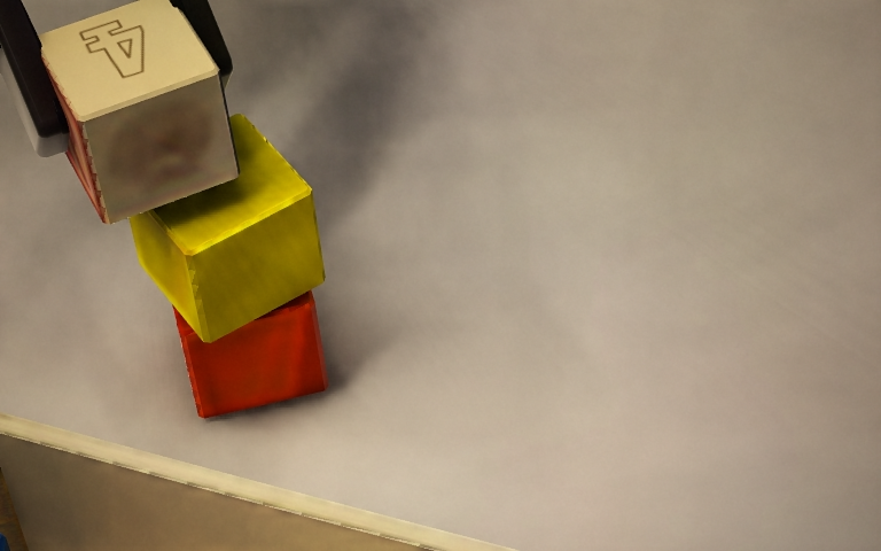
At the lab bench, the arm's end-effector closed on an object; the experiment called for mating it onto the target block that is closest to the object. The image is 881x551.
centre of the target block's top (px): (214, 180)
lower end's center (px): (149, 160)
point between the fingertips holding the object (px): (136, 116)
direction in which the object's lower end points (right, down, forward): [0.09, 0.71, 0.70]
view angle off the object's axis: 49 deg
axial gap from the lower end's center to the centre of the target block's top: 5.6 mm
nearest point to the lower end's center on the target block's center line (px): (210, 160)
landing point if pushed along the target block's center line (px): (154, 180)
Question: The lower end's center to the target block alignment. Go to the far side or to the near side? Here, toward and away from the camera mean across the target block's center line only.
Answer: near side
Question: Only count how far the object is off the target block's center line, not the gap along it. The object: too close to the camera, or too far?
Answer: Too far
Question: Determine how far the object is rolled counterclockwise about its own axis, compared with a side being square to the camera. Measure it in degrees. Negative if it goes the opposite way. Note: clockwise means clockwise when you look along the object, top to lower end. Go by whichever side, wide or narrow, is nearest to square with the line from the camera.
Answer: 11
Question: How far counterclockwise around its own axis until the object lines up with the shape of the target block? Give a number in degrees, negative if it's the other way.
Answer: 9
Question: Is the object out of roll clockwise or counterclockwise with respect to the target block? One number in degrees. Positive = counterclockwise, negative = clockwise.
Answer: -9
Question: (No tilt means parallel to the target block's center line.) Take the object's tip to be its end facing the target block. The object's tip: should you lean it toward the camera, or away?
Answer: away
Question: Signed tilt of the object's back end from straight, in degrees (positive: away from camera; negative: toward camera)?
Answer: +2°
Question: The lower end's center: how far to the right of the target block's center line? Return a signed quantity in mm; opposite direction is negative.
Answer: -12.1
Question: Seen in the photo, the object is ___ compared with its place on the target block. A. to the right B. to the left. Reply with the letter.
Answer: B
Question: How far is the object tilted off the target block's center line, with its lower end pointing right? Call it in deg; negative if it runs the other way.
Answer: 0
